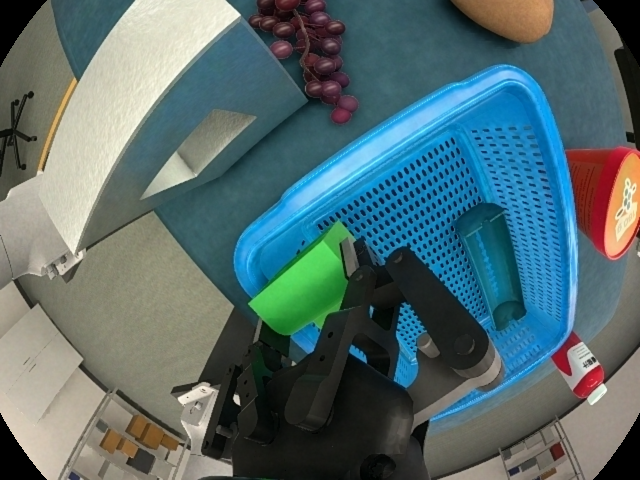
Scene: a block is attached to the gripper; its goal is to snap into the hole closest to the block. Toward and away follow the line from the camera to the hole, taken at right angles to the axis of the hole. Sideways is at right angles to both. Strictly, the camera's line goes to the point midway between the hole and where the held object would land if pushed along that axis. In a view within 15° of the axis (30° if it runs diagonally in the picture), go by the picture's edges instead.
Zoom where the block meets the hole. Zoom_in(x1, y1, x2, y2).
zoom_in(40, 50, 420, 430)
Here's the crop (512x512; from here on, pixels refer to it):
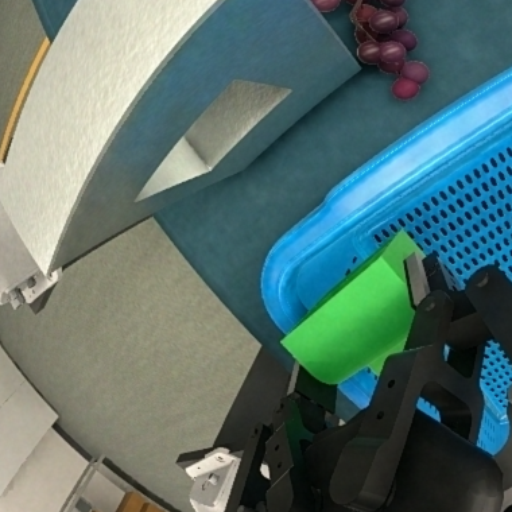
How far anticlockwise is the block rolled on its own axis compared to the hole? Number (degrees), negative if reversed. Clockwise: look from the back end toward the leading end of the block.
0
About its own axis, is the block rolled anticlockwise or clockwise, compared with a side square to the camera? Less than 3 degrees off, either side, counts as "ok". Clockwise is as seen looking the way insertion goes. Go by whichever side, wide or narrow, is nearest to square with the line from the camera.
anticlockwise
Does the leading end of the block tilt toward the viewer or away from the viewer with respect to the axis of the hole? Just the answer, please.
away
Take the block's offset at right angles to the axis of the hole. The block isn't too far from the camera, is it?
Yes, it is.
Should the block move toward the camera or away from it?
toward
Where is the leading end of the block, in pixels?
[346, 279]
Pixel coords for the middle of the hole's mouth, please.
[218, 137]
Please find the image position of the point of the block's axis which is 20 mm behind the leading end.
[373, 309]
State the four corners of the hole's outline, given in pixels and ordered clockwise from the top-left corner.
[234, 78], [293, 89], [210, 171], [132, 204]
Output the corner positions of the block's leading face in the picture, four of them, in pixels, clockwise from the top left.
[325, 293], [402, 227], [381, 256], [279, 342]
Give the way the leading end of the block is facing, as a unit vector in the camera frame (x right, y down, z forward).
[-0.66, -0.75, -0.06]
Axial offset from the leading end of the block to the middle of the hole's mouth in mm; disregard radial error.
88.7 mm
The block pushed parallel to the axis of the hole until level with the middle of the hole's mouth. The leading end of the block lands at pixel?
[227, 138]
